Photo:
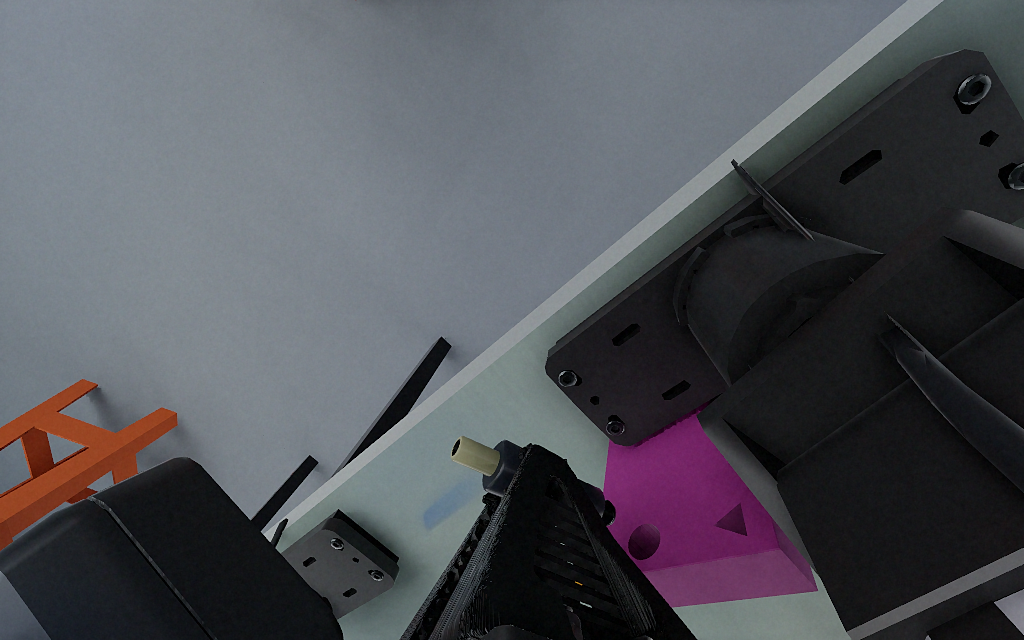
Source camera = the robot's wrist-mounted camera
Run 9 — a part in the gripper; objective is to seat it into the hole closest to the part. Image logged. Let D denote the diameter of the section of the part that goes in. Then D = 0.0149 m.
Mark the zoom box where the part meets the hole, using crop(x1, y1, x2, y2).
crop(590, 470, 730, 610)
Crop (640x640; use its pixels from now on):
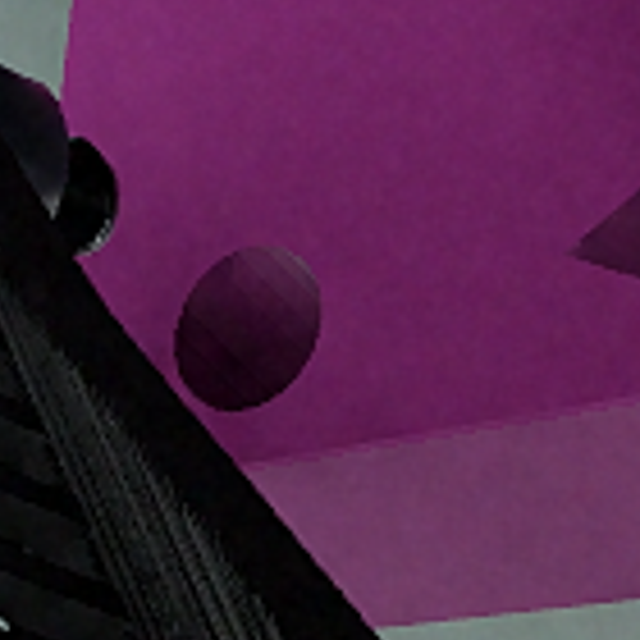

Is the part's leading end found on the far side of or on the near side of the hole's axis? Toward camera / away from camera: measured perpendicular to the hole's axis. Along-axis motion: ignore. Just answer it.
Near side

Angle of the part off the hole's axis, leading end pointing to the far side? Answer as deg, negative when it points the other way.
2

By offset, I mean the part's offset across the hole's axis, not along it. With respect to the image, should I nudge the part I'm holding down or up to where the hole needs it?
up

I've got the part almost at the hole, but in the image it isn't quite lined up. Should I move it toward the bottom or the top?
top

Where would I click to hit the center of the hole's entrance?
[246, 325]

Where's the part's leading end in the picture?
[89, 205]

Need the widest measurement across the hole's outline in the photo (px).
175 px

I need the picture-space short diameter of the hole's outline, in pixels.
135 px

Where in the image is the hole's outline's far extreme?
[198, 279]

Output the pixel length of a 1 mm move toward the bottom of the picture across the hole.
11.0

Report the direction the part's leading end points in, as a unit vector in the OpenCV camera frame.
[0.84, 0.47, 0.26]

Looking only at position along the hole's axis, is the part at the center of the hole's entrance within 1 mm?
No

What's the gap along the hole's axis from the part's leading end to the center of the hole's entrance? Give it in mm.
28 mm

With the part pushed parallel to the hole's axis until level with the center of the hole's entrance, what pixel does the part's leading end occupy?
[292, 406]

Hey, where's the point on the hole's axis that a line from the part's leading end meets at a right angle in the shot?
[53, 133]

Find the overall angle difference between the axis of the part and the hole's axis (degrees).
18°
